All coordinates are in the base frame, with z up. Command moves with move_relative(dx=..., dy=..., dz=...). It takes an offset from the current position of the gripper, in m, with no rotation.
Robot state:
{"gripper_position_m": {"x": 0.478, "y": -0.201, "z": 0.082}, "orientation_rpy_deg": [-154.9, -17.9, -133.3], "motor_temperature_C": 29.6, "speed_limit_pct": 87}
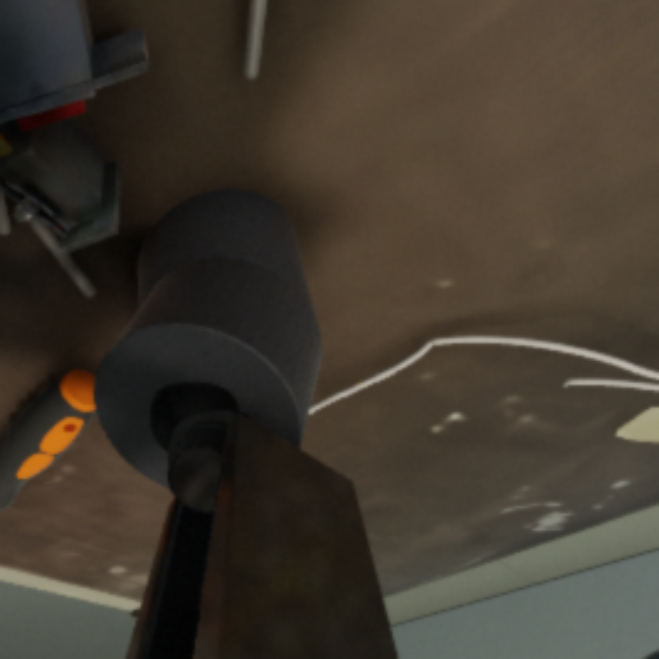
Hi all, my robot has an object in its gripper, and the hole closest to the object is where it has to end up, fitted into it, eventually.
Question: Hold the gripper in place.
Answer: move_relative(dx=0.000, dy=0.000, dz=0.000)
